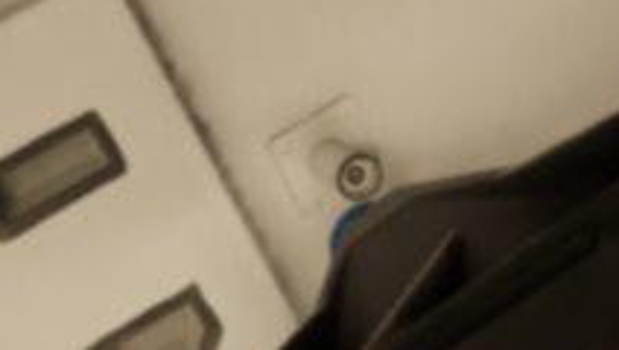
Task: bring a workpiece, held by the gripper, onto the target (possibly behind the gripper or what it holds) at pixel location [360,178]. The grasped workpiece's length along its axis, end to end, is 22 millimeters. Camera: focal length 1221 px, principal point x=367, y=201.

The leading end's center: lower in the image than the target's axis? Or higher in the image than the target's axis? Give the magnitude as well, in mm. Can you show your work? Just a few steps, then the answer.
Leading end at x=371, y=243, target at x=360, y=178
Gap along the axis ≈ 13.5 mm
Pushed straight on, it lands at x=340, y=222
Its miss has a component of 41.8 px toward the bottom of the picture
Scale that way ≈ 5.56 px/mm
Offset = 41.8 / 5.56 = 7.5 mm
Answer: Lower, 7.5 mm
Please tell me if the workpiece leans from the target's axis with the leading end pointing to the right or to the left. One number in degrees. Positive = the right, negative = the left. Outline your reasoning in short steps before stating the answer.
Leading end at x=371, y=243
10 mm back along its center line: x=391, y=260
If it were straight, that would be at x=396, y=260
The difference has a component of 5.0 px to the left
At about 5.89 px/mm, that's 5.0 / 5.89 = 0.8 mm
Its tail end leans asin(0.8 / 10) = 5° that way, so its leading end points to the right
Answer: +5
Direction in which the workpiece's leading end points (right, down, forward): [-0.31, -0.23, 0.92]
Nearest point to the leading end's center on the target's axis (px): x=392, y=196
